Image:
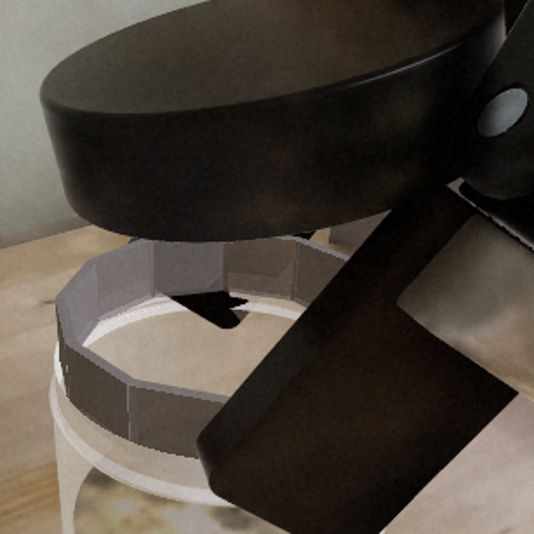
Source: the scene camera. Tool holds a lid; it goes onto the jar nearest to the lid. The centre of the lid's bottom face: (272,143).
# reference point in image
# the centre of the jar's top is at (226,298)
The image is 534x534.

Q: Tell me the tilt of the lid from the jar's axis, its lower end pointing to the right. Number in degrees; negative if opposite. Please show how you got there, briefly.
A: Lower end at (272,143)
10 mm back along its center line: (260,61)
If it were straight, that would be at (278,58)
The difference has a component of 17.9 px to the left
At about 9.0 px/mm, that's 17.9 / 9.0 = 2.0 mm
Its rear end leans asin(2.0 / 10) = 12° that way, so its lower end points to the right
=> 12
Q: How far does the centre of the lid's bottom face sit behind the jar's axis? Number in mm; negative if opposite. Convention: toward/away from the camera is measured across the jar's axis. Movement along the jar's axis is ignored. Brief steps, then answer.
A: Lower end at (272,143), jar at (226,298)
Gap along the axis ≈ 20.2 mm
Pushed straight on, it lands at (262,291)
Its miss has a component of 8.5 px away from the viewer
Scale that way ≈ 3.82 px/mm
Offset = 8.5 / 3.82 = 2.2 mm
=> 2.2
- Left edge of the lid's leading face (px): (70,176)
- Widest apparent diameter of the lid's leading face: 447 px
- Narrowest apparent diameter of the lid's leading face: 158 px
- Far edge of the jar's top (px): (233,225)
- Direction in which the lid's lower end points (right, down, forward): [0.23, 0.85, 0.47]
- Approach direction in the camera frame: [0.03, 0.87, 0.49]
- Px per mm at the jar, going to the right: 7.8
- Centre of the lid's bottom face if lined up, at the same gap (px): (232,149)
